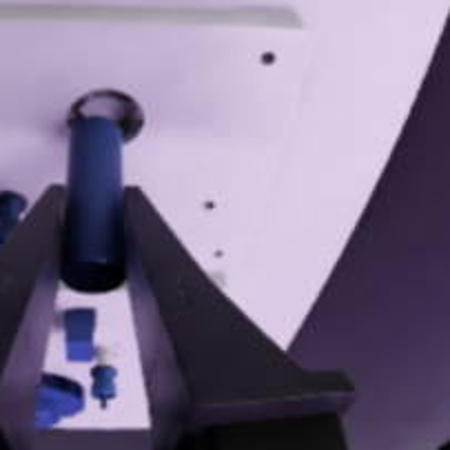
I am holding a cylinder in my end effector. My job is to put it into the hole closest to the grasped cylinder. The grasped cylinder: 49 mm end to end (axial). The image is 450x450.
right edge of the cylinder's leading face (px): (122, 134)
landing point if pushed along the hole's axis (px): (95, 128)
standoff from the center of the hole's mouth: 2.7 mm
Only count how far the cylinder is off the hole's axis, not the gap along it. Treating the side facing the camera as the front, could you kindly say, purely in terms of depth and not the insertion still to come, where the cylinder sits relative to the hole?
Behind it
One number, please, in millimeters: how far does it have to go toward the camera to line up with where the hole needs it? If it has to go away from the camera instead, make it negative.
+3.4 mm
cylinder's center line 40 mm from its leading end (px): (93, 247)
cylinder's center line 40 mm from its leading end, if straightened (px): (93, 246)
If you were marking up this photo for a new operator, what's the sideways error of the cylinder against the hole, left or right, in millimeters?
Left, 3.0 mm
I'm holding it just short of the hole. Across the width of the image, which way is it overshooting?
To the left.
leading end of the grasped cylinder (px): (95, 134)
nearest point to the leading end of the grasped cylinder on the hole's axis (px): (105, 126)
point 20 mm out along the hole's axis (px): (105, 169)
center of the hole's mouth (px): (105, 119)
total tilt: 0.8°
